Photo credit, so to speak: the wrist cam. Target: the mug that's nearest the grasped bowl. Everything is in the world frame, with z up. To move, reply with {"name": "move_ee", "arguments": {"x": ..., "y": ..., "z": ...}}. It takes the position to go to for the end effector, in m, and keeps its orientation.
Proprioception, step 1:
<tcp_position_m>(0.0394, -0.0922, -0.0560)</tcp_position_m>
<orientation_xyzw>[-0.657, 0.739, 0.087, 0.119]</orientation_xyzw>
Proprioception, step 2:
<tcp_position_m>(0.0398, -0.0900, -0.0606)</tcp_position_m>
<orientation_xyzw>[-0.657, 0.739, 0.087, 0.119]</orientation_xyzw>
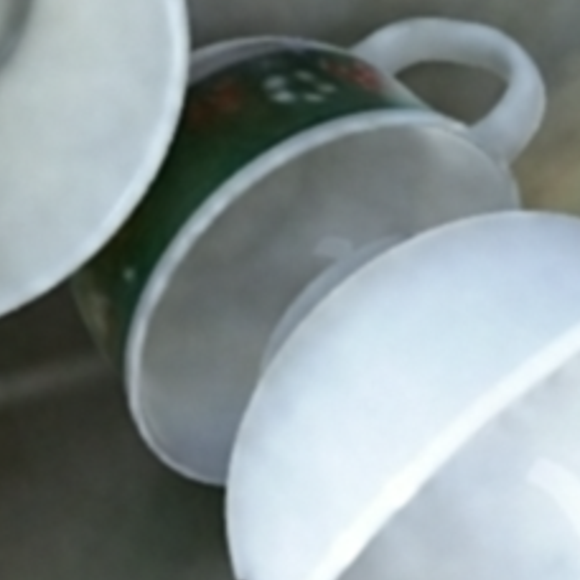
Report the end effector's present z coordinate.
-0.0606 m
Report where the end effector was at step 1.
(0.0394, -0.0922, -0.0560)
